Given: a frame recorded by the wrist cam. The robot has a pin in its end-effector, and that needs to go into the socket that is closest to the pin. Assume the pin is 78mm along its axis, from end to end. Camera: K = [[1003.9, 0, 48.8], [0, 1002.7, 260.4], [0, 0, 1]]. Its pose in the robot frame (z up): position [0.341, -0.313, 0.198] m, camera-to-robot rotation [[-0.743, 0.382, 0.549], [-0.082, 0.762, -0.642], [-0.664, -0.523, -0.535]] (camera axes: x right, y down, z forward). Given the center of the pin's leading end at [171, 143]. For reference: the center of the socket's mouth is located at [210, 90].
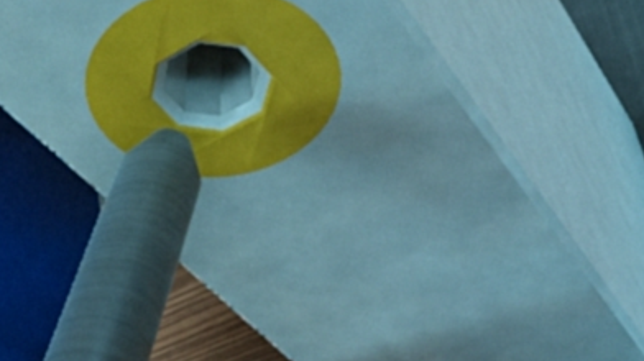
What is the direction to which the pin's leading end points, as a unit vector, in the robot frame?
[-0.15, -0.98, -0.16]
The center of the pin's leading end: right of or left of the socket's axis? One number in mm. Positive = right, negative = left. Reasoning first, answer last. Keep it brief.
Leading end at [171, 143], socket at [210, 90]
Gap along the axis ≈ 8.7 mm
Pushed straight in, it lands at [173, 83]
Its miss has a component of 36.4 px left
Scale that way ≈ 9.82 px/mm
Offset = 36.4 / 9.82 = 3.7 mm
=> -3.7
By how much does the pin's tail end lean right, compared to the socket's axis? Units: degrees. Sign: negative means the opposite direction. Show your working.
Leading end at [171, 143]
20 mm back along its center line: [119, 295]
If it were straight, that would be at [163, 308]
The difference has a component of 43.8 px left
At about 11.83 px/mm, that's 43.8 / 11.83 = 3.7 mm
Its tail end leans asin(3.7 / 20) = 11° that way, so its leading end points right
=> -11
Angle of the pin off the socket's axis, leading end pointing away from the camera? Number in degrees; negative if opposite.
3
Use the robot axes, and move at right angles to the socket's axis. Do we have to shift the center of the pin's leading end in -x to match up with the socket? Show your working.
Move right ≈ 3.7 mm, along [-0.80, 0.03, -0.60]
Move away from the camera ≈ 0.9 mm, along [0.60, -0.02, -0.80]
x: 3.7 × -0.8 + 0.9 × 0.6 = -2.4 mm
=> yes
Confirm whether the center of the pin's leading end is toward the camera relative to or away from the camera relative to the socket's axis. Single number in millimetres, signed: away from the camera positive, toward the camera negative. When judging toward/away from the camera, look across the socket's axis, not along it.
-0.9
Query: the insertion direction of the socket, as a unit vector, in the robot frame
[-0.04, -1.00, 0.00]
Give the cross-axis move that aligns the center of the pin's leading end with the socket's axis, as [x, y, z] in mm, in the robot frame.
[-2.4, 0.1, -2.9]
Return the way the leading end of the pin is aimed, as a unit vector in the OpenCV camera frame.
[0.30, -0.72, 0.63]
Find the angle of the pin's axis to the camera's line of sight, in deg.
42
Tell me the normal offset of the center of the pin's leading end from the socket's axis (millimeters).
3.8
